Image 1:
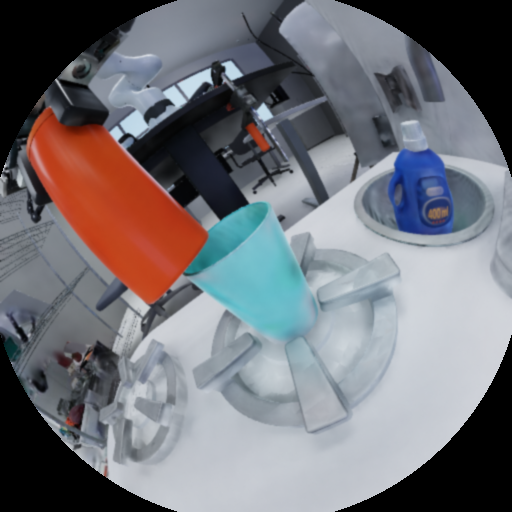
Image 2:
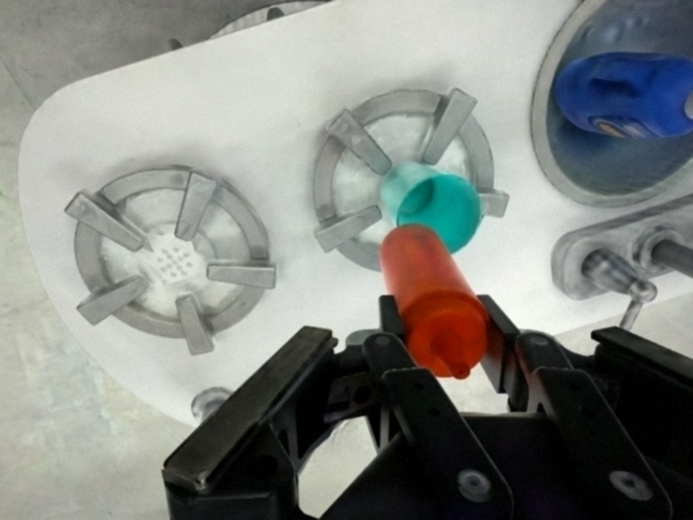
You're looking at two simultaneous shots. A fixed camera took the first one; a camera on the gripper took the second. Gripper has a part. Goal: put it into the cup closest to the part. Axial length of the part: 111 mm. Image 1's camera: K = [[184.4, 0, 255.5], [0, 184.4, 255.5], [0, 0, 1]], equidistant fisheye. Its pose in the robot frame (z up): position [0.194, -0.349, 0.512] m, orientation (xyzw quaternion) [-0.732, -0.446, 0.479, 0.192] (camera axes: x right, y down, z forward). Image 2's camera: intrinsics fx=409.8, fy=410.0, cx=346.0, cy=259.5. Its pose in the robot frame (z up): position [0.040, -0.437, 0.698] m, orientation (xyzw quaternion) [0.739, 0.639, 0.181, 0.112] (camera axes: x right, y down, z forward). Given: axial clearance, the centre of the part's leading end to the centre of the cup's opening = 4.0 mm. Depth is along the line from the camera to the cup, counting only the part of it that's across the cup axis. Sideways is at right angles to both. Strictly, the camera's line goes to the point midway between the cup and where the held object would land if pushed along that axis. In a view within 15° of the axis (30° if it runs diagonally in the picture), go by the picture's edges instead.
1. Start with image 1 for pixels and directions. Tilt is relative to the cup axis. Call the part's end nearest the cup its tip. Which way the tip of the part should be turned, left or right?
It should be turned to the left.
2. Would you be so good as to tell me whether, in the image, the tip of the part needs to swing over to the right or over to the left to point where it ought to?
It needs to swing 5° over to the left.
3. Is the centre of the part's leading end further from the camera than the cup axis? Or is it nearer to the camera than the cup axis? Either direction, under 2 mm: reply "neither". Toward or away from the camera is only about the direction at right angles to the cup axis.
nearer
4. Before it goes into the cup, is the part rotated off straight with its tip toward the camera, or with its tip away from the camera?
It's rotated with its tip toward the camera.
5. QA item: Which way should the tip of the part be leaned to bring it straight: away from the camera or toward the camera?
The tip should be leaned 8° away from the camera.
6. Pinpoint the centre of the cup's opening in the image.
(222, 234)
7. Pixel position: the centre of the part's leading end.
(178, 268)
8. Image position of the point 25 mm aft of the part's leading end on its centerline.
(132, 223)
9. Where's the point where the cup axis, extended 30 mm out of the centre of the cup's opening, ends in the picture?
(179, 179)
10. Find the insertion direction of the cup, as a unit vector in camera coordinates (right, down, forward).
[0.53, 0.71, 0.47]
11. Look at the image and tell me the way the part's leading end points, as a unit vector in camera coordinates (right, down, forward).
[0.65, 0.67, 0.36]
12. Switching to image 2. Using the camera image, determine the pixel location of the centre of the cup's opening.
(439, 218)
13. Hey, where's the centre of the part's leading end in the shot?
(411, 253)
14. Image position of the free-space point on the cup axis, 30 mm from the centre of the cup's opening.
(459, 237)
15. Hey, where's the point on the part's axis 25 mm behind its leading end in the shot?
(417, 269)
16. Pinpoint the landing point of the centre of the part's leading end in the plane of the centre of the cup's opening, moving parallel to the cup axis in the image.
(409, 250)
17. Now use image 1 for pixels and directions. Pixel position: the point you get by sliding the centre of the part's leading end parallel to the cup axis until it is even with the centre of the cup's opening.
(185, 275)
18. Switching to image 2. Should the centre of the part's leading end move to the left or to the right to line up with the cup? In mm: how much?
16 mm right
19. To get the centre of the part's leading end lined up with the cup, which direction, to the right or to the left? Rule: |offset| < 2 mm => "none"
right
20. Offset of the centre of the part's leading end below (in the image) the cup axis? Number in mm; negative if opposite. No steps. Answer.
19
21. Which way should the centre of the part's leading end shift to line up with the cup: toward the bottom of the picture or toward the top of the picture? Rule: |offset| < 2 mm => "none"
up
